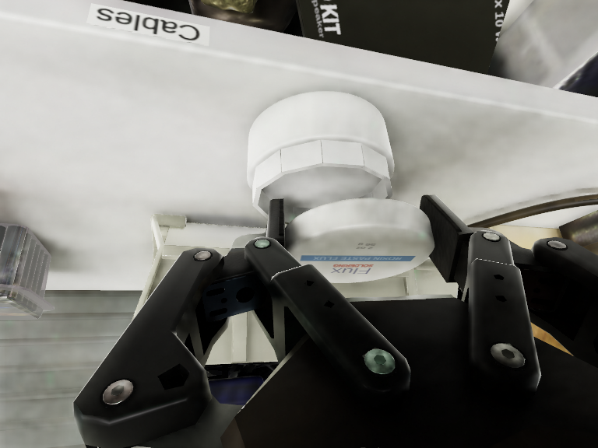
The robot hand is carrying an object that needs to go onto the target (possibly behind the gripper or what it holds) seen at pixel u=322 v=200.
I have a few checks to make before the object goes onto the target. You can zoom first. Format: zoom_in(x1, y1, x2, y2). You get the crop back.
zoom_in(170, 0, 510, 340)
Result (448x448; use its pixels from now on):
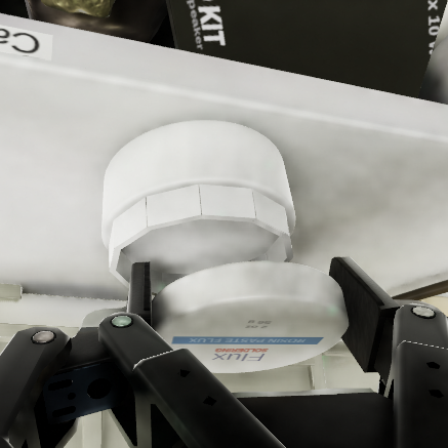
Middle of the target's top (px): x=201, y=264
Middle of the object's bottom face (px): x=242, y=308
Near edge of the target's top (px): x=191, y=216
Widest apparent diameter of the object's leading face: 195 px
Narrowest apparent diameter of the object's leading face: 82 px
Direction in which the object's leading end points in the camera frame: [-0.04, -0.89, 0.46]
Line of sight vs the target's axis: 64°
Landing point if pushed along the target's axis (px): x=239, y=282

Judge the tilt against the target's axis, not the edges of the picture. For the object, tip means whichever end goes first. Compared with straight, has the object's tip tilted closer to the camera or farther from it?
Farther from the camera.

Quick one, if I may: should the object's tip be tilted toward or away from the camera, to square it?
Toward

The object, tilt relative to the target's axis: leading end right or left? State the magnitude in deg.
0°

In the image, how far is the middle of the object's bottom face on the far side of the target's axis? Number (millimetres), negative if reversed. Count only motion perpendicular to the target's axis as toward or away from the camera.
17

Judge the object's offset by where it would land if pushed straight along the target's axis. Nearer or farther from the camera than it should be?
farther
